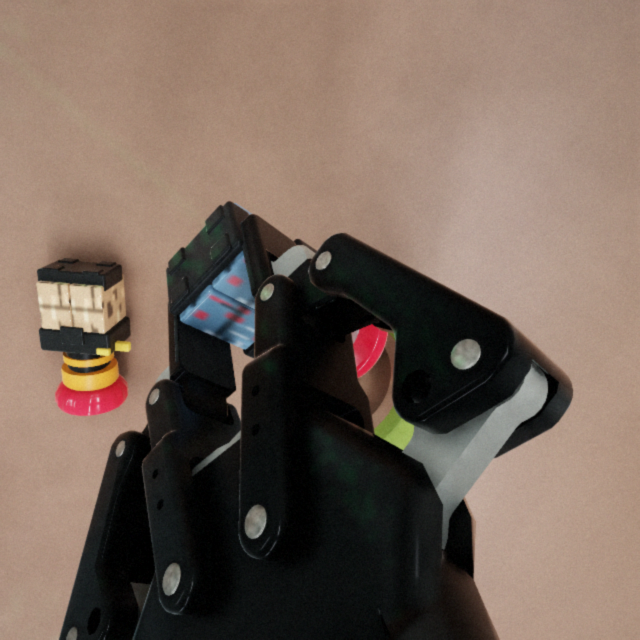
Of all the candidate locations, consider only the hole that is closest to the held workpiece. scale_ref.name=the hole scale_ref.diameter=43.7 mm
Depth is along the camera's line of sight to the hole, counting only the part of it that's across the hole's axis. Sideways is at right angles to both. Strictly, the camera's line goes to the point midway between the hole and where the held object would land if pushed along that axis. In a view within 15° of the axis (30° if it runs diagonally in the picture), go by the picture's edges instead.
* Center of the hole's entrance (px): (346, 378)
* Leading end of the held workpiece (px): (354, 340)
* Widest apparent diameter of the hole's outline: 100 px
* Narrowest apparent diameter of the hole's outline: 79 px
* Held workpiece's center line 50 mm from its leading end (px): (267, 293)
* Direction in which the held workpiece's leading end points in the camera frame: [0.67, 0.37, 0.64]
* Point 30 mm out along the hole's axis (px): (306, 356)
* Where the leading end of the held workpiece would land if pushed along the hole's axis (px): (365, 347)

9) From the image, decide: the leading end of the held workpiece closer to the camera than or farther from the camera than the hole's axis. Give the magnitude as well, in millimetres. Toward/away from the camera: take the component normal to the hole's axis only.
0 mm

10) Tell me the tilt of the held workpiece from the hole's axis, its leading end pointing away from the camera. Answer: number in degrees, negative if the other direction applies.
-6.3

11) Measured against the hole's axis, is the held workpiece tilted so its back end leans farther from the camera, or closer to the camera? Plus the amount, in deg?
Farther, 6.3°
